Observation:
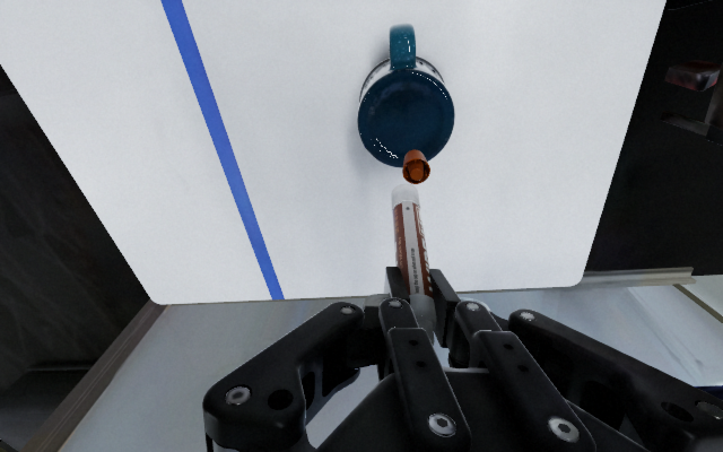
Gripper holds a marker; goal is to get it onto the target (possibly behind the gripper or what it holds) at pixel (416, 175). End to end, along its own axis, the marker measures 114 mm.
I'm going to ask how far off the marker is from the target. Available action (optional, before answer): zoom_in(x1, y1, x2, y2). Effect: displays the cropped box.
zoom_in(370, 110, 490, 230)
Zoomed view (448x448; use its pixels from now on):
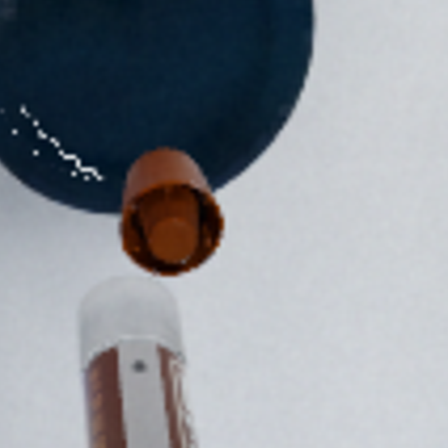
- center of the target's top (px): (173, 242)
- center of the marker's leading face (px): (127, 314)
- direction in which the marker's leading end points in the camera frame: [0.02, -0.71, 0.70]
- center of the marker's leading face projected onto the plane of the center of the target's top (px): (125, 290)
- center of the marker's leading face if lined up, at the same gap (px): (177, 265)
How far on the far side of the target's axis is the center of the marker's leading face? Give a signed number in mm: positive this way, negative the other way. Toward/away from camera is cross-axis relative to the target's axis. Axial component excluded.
8.0
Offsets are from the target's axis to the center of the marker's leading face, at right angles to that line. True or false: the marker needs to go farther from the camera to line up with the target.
False
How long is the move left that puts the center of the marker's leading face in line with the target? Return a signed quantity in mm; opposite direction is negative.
-9.5
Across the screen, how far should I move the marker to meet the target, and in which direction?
9.5 mm to the right
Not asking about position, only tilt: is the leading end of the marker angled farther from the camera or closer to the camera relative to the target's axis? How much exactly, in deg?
closer, 13°
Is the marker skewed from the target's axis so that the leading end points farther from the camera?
no
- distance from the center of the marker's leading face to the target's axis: 12.4 mm
